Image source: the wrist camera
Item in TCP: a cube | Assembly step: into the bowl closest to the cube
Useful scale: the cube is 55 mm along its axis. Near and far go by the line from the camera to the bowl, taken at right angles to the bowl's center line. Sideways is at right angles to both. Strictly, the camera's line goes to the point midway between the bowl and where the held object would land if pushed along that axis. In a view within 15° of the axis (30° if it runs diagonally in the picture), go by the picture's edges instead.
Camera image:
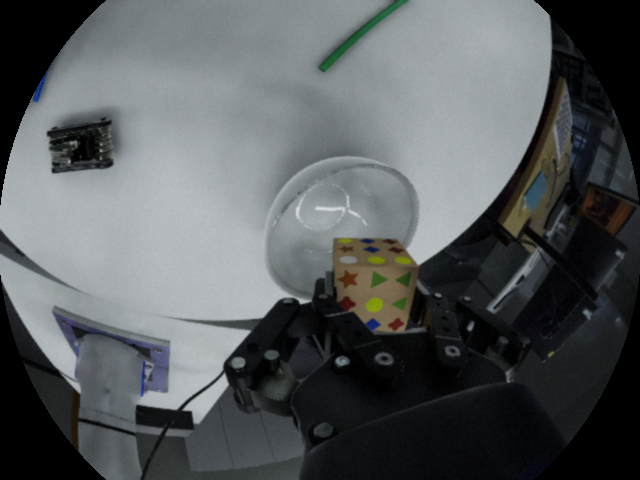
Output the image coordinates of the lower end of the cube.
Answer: (362,267)
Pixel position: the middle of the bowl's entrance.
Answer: (351,246)
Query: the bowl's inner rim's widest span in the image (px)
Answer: 162
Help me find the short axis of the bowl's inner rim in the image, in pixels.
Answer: 112
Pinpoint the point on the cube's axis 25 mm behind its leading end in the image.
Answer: (367,281)
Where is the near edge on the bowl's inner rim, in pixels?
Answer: (308,187)
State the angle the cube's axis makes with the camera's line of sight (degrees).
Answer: 27.3
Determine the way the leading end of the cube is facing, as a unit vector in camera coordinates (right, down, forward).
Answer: [0.04, -0.32, 0.95]
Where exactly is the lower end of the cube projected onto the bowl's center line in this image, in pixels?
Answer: (361,260)
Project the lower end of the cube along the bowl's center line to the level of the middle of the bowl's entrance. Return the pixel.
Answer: (352,252)
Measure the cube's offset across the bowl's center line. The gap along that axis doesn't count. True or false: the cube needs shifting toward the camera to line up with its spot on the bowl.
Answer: True
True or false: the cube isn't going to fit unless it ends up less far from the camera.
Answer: True
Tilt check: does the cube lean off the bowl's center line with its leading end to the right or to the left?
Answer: right
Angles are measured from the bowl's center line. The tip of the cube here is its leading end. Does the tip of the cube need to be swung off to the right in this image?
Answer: No.
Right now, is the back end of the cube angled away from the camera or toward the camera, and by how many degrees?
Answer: Toward the camera, 28.6 degrees
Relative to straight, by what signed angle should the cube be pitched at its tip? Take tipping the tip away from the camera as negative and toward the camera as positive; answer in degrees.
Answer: +28.6°
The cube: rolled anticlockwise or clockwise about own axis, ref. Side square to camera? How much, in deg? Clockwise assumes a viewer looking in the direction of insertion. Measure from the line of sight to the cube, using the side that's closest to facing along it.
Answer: 20.5° clockwise
